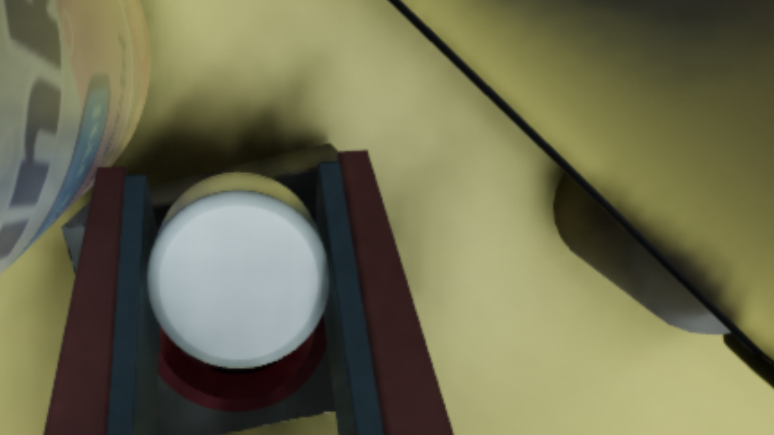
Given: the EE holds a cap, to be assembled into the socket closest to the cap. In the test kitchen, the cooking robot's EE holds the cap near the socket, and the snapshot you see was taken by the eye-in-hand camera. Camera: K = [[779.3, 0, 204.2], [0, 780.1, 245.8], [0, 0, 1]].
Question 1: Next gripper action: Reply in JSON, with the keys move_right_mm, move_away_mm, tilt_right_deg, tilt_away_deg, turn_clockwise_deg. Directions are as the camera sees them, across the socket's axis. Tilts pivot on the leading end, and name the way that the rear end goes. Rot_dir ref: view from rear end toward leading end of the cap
{"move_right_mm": -0.3, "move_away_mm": 18.4, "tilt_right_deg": 0, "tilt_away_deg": 2, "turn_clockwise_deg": 0}
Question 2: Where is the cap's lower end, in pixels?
(238, 252)
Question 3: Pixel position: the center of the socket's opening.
(234, 324)
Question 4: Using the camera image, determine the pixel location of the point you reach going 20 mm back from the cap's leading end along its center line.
(237, 283)
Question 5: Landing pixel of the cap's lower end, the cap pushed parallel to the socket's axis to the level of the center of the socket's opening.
(238, 229)
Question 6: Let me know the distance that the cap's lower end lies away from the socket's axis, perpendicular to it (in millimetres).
18 mm
